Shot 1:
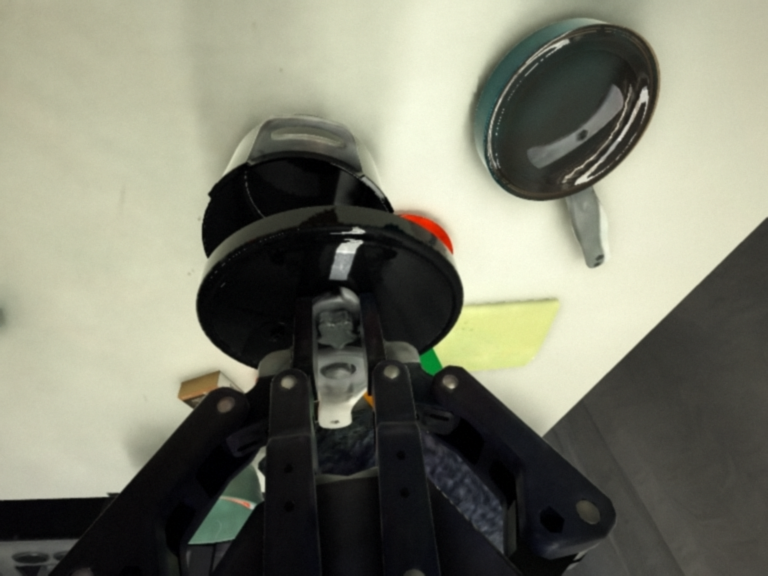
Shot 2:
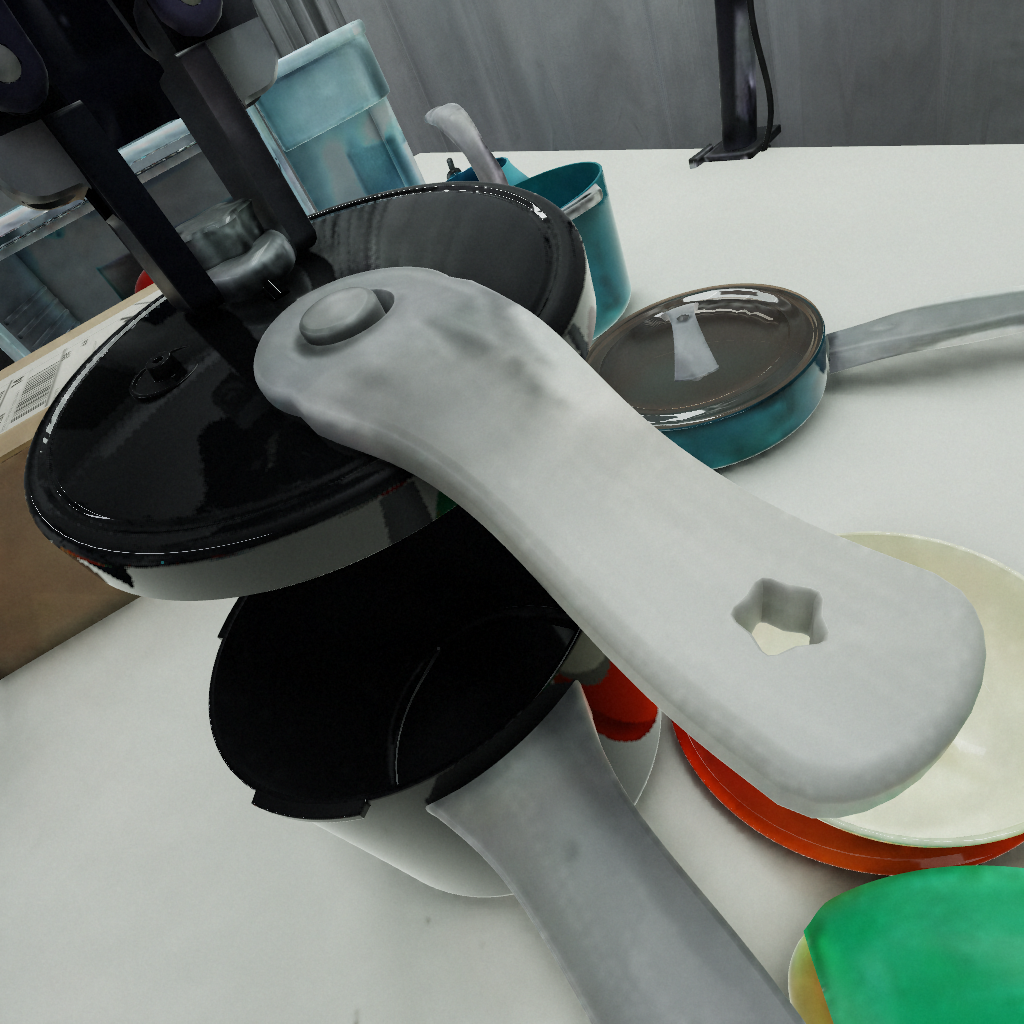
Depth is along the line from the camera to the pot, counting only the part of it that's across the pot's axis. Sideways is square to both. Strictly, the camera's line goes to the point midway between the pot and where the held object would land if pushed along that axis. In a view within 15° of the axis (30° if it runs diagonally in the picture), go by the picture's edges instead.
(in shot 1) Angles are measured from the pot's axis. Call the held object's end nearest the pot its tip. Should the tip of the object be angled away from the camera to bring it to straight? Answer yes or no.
yes
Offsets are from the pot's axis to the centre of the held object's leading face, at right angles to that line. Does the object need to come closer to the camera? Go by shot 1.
No.
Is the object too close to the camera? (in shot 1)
Yes.
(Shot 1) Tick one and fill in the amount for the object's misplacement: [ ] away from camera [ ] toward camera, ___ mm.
Toward camera, 7.7 mm
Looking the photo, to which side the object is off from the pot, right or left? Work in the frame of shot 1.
Right
